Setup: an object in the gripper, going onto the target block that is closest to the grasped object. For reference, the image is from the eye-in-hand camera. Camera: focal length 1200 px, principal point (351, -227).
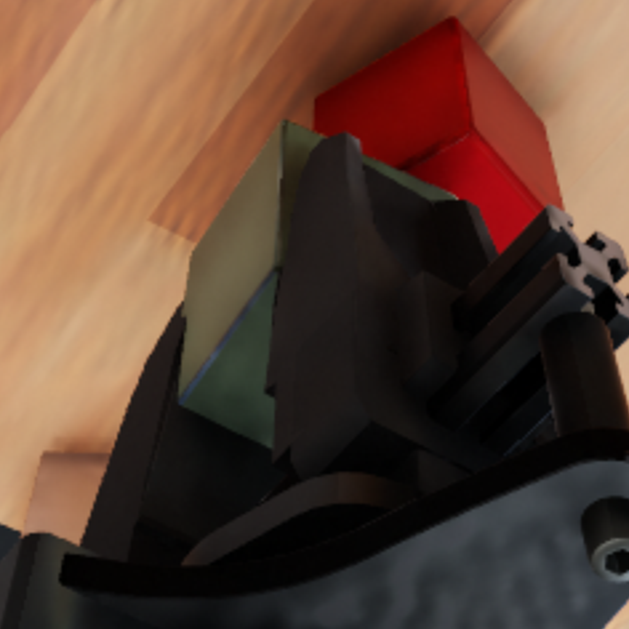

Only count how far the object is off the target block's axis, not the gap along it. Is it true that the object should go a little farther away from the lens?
Yes
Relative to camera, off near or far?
Near
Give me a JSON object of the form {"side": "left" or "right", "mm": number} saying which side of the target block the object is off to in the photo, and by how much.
{"side": "left", "mm": 18}
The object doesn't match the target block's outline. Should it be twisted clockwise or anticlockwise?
clockwise
